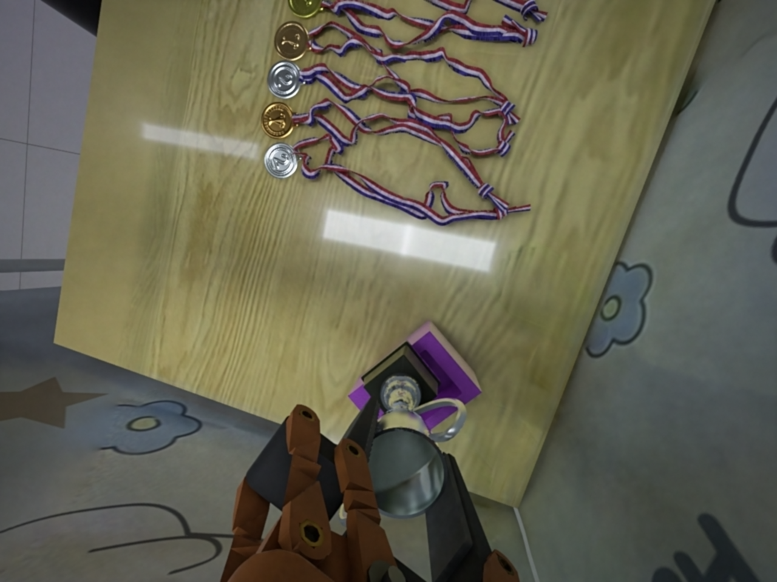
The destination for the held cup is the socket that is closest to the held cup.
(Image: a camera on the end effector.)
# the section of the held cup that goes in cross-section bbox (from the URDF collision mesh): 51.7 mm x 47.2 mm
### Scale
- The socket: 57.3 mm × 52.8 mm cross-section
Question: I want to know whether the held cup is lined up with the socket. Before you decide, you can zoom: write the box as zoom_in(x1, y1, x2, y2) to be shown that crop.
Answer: zoom_in(220, 180, 560, 520)
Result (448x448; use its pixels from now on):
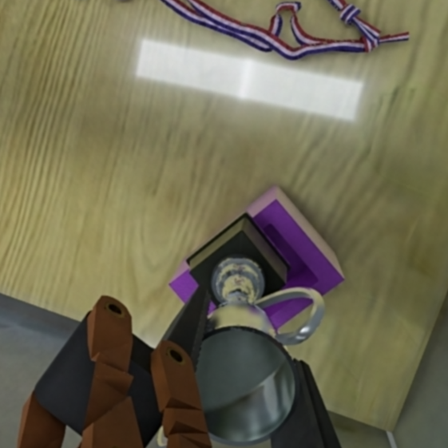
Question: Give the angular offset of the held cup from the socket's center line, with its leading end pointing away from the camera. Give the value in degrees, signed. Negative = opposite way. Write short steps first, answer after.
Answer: If it were straight, the held cup would be seen about 22° from end-on
It's seen about 17° from end-on
Its back end leans 22 - 17 = 5° nearer to the camera, so its leading end points further from the camera
Answer: 5
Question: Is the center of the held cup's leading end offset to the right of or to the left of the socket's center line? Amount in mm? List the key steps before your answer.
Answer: Leading end at (238, 261), socket at (263, 275)
Gap along the axis ≈ 16.7 mm
Pushed straight in, it lands at (240, 252)
Its miss has a component of 26.4 px to the left
Scale that way ≈ 1.42 px/mm
Offset = 26.4 / 1.42 = 18.6 mm
Answer: 18.6 mm left
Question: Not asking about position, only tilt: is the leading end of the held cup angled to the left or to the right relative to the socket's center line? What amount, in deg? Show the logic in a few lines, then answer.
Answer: Leading end at (238, 261)
50 mm back along its center line: (236, 288)
If it were straight, that would be at (230, 295)
The difference has a component of 5.4 px to the right
At about 1.83 px/mm, that's 5.4 / 1.83 = 3.0 mm
Its back end leans asin(3.0 / 50) = 3° that way, so its leading end points to the left
Answer: 3° left
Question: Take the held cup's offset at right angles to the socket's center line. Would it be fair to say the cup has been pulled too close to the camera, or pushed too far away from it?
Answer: pulled
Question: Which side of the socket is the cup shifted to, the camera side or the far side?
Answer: The camera side, 14.0 mm.
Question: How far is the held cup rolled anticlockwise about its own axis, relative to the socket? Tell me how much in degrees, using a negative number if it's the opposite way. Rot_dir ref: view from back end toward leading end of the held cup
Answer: -1
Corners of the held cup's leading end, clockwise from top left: (186, 257), (246, 209), (290, 264), (230, 312)
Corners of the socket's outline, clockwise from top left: (209, 270), (270, 222), (319, 280), (256, 327)
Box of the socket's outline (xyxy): [209, 222, 319, 327]
